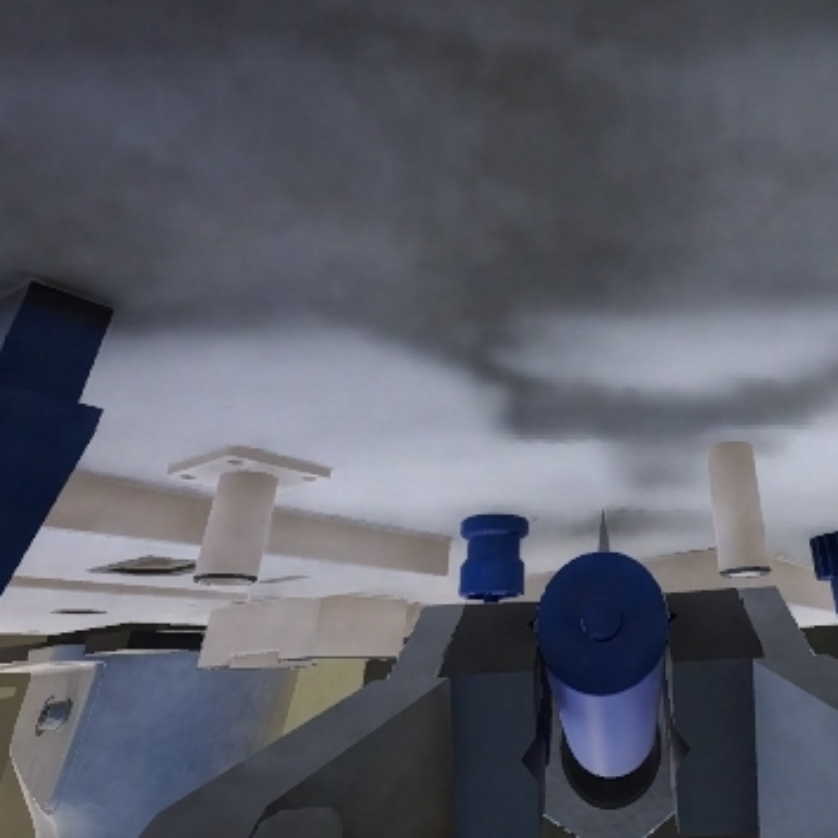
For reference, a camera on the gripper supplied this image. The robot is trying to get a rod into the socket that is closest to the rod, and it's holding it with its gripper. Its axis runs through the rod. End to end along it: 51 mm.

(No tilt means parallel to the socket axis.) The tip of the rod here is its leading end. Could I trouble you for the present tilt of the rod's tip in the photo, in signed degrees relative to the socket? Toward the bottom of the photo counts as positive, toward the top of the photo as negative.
+13°

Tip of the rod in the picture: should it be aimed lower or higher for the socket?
higher

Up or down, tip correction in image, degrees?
Up 13°

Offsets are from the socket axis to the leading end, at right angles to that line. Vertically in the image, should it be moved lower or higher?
Lower

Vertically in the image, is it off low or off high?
High
